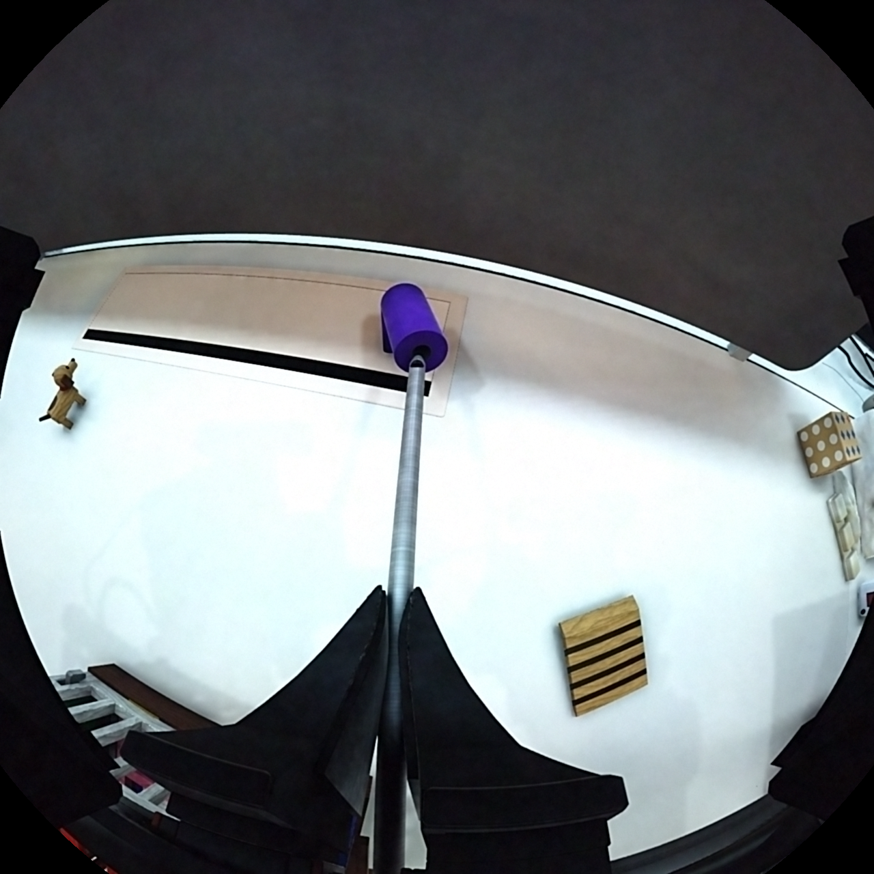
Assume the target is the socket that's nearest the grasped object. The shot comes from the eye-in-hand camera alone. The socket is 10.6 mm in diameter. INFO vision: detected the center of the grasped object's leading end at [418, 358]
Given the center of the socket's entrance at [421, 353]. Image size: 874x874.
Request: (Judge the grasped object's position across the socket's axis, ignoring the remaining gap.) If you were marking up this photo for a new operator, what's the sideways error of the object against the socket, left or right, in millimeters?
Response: Left, 2.6 mm

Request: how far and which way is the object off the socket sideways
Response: 2.6 mm left

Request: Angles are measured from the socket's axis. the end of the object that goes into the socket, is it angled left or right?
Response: right

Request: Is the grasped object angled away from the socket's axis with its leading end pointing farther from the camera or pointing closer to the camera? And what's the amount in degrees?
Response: Farther, 7 degrees

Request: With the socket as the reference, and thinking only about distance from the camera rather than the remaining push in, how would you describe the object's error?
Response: Closer to the camera than the target

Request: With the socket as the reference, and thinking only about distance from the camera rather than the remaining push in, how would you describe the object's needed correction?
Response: Further from the camera
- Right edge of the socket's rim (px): [431, 349]
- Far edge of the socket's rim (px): [424, 360]
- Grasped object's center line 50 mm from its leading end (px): [412, 427]
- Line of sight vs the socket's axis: 39 degrees
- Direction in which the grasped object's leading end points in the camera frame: [0.01, -0.72, 0.69]
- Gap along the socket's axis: 7.7 mm
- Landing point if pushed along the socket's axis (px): [415, 349]
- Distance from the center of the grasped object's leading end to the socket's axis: 4.4 mm
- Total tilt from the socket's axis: 15 degrees
